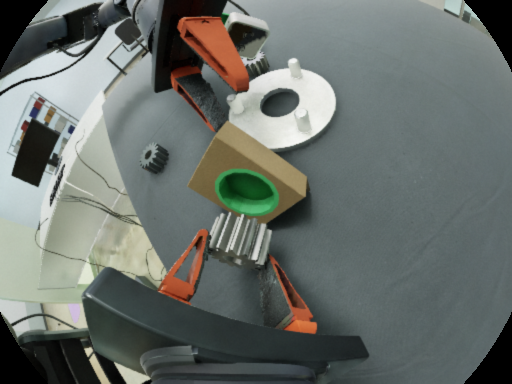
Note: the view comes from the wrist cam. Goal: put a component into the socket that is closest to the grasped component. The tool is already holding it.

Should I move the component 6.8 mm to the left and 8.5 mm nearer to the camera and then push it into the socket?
No. Swing the component's rear end 8° nearer to the camera, pivoting on its leading end. Then make that move, and push it straight in.
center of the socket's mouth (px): [245, 194]
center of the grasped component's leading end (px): [244, 228]
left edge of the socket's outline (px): [218, 185]
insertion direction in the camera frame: [0.22, -0.70, 0.68]
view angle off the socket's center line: 49°
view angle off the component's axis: 66°
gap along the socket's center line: 23.2 mm
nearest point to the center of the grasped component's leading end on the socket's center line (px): [237, 218]
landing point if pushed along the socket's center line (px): [251, 204]
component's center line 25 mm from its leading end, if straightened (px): [234, 258]
